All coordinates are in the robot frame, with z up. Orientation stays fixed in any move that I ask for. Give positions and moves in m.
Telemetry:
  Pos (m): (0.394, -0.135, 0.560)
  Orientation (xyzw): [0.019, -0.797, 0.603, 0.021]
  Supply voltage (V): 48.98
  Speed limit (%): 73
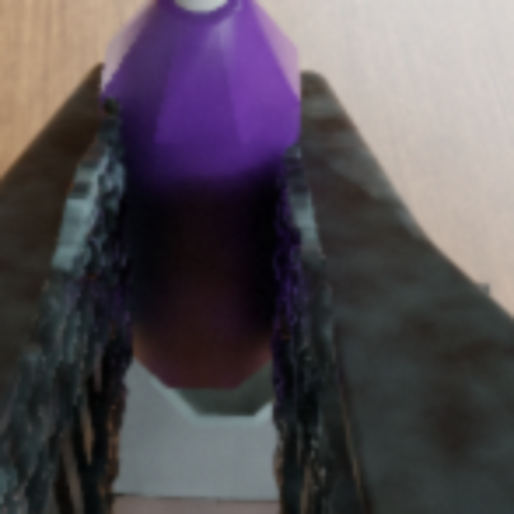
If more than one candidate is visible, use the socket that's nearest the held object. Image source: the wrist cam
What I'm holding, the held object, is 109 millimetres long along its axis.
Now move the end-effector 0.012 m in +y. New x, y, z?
(0.394, -0.123, 0.560)
